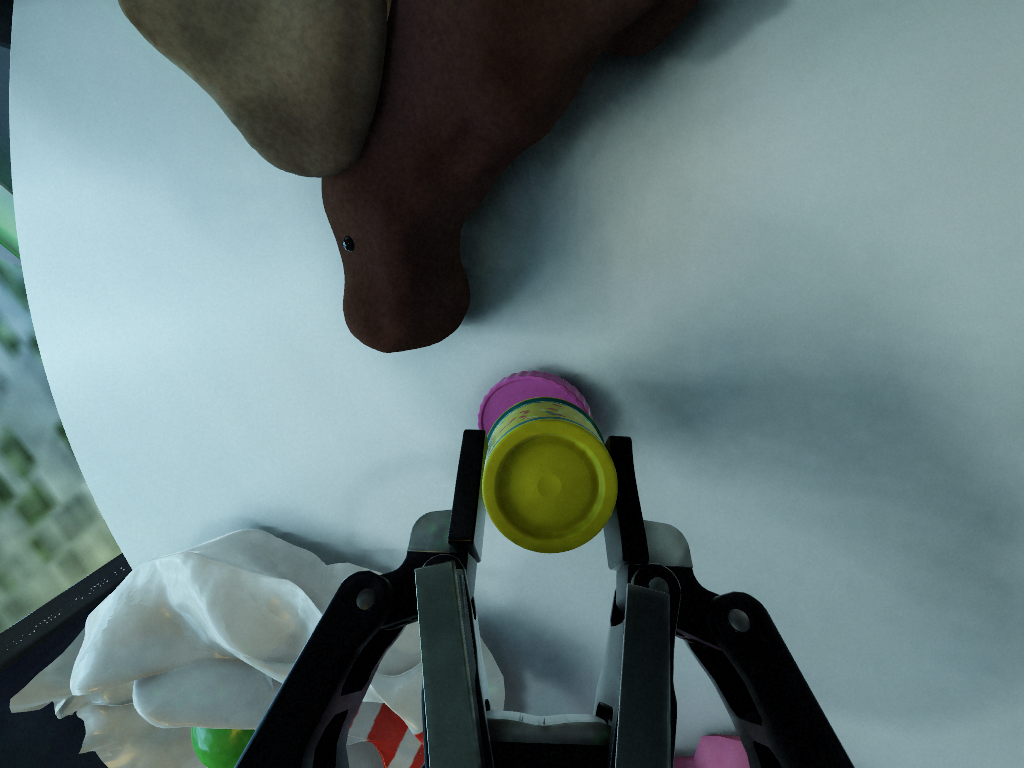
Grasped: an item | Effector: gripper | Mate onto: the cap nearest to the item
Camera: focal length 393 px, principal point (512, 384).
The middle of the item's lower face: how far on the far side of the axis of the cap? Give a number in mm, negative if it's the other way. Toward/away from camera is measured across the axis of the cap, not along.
-5.0
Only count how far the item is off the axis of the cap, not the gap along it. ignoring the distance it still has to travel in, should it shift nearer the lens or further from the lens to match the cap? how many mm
further from the lens, 5.0 mm
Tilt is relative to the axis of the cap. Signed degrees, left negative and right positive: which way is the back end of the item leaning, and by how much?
+4.3°
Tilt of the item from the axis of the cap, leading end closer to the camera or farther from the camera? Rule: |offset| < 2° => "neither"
Farther
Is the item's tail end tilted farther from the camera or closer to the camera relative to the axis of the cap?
Closer
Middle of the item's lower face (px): (543, 455)
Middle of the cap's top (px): (533, 428)
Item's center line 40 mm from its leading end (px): (548, 480)
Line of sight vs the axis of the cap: 32.9°
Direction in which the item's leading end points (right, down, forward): [0.05, 0.00, 1.00]
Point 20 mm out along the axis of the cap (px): (521, 452)
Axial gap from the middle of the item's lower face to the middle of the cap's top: 22.4 mm
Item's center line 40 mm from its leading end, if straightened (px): (515, 528)
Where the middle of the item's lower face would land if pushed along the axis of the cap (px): (554, 427)
